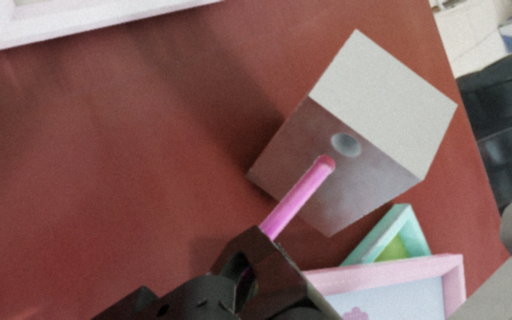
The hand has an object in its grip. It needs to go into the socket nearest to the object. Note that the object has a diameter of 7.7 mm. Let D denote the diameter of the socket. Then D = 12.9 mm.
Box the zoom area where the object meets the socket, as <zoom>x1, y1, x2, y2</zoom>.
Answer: <zoom>290, 90, 420, 220</zoom>
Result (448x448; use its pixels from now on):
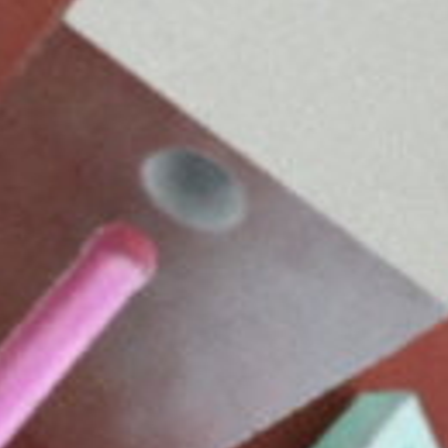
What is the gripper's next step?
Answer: Swing the object's back end 8° to the right and 12° toward the viewer, pivoting on its leading end. Move the object 2.7 mm to the right and 3.5 mm away from the viewer. Then slide it straight in.
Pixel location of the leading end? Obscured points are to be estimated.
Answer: (134, 241)
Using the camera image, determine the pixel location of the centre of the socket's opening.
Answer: (192, 189)
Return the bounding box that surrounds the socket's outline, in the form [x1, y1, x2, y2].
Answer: [143, 149, 242, 228]
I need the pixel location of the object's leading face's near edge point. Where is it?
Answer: (140, 228)
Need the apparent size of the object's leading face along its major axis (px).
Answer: 67 px
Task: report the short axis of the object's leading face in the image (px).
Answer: 27 px
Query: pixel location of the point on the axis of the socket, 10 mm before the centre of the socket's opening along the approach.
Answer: (157, 247)
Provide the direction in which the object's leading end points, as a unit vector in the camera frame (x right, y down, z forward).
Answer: [0.65, -0.70, 0.31]
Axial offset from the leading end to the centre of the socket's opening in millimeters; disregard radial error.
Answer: 13.4 mm
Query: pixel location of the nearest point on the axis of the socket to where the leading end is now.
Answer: (145, 267)
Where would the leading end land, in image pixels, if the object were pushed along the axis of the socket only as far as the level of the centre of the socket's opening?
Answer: (182, 162)
